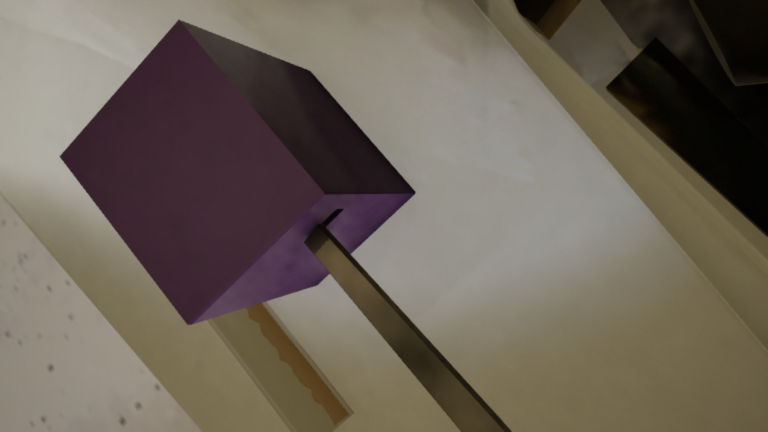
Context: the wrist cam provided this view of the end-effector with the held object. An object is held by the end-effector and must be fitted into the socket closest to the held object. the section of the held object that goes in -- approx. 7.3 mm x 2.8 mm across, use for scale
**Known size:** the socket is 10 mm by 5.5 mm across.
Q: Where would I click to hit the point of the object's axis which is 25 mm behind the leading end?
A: (379,309)
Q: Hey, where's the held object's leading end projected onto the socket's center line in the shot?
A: (328,224)
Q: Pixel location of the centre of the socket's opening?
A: (326,222)
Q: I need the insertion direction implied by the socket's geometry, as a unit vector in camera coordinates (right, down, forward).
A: [-0.64, -0.75, 0.18]
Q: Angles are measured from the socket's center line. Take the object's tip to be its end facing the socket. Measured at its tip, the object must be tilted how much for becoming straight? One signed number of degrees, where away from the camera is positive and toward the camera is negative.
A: -11°
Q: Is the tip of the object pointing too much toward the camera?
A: No
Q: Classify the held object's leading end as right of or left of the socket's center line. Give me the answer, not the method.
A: Left
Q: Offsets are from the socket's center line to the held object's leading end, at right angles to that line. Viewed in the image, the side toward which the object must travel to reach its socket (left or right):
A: Right
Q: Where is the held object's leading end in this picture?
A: (313,233)
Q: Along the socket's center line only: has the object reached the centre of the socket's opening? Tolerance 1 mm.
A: Yes
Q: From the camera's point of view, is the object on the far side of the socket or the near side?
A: The near side
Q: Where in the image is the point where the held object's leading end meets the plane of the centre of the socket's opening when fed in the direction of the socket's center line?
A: (311,230)
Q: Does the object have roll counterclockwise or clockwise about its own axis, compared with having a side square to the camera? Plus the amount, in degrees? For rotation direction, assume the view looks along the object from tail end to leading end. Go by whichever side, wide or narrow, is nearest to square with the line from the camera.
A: 26° counterclockwise
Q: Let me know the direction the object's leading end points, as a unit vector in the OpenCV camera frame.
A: [-0.64, -0.69, 0.35]
